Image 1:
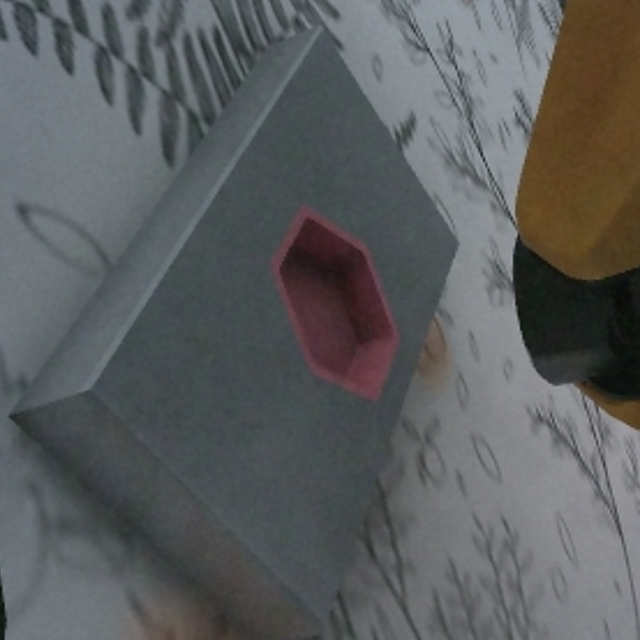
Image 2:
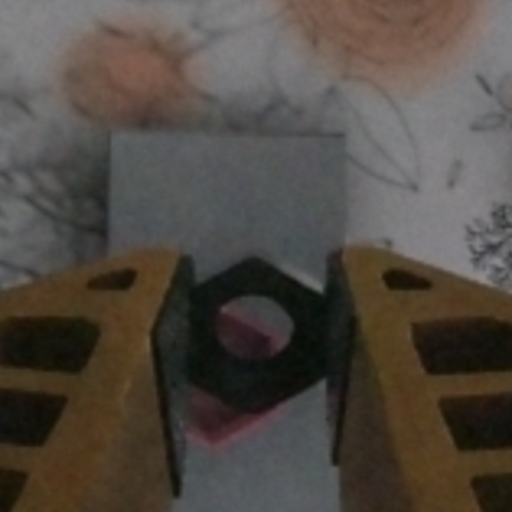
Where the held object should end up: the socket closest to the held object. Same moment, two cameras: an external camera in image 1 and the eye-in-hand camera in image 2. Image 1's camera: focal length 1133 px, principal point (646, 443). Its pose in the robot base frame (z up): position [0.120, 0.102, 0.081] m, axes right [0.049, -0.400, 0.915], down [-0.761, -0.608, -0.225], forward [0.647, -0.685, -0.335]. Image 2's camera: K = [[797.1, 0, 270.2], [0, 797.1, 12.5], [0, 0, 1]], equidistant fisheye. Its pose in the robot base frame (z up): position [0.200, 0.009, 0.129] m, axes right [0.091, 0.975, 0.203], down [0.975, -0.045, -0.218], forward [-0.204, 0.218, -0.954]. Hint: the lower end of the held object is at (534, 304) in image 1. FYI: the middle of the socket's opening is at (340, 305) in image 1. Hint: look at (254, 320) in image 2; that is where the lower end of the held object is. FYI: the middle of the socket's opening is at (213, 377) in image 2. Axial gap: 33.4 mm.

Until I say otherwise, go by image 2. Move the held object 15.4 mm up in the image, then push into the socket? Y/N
No. That move goes the wrong way. Swing the held object's rear end 12 degrees right and 3 degrees up in the image, pivoting on its leading end. Shift the held object 15.4 mm down in the image. Then slide it straight in.
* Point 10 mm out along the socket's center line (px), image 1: (401, 285)
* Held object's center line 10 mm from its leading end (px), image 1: (617, 293)
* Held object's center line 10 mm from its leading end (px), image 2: (252, 338)
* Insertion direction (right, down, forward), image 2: [-0.20, 0.22, 0.95]
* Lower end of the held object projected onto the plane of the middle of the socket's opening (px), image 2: (218, 289)
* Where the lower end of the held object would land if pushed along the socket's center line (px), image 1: (303, 374)
